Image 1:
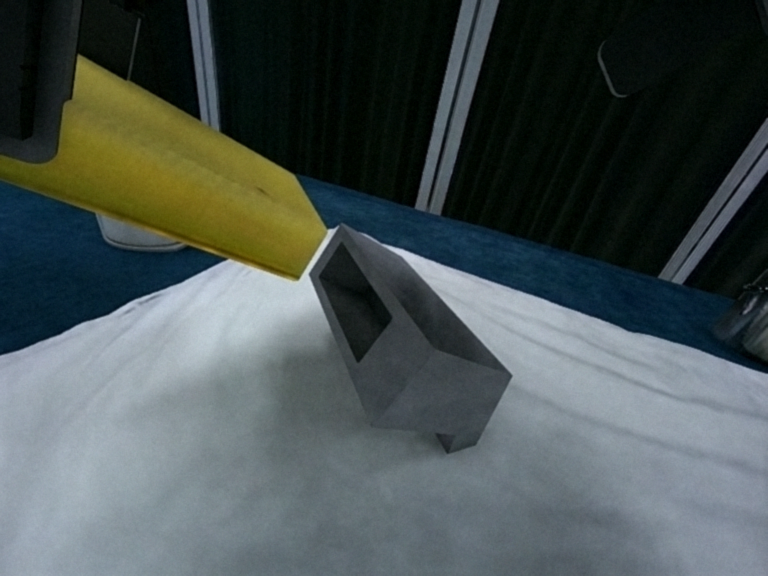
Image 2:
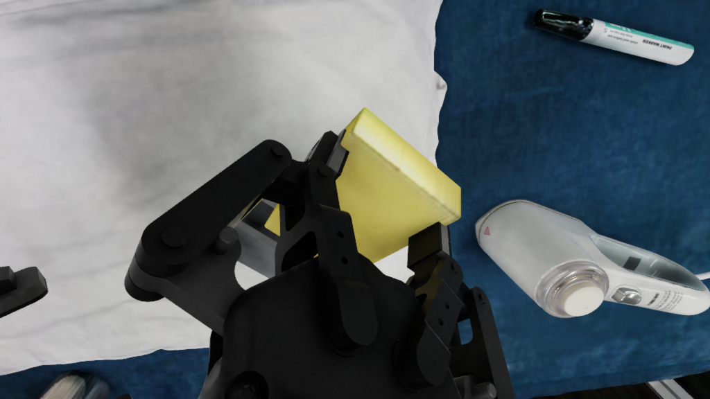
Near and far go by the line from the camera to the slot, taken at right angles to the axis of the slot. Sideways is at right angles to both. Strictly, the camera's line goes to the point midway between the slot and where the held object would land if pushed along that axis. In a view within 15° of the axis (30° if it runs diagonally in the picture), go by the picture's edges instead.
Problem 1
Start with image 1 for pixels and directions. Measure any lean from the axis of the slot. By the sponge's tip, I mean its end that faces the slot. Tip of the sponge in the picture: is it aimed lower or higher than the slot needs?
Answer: higher
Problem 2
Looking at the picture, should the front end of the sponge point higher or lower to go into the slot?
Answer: lower
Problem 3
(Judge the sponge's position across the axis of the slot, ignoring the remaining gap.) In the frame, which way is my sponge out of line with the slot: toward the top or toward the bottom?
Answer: top
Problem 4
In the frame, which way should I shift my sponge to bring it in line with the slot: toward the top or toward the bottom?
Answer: bottom
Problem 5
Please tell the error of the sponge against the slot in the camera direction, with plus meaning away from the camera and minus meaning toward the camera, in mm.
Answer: +11.0 mm
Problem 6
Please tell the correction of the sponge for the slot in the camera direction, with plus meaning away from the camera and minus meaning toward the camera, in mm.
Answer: -11.0 mm
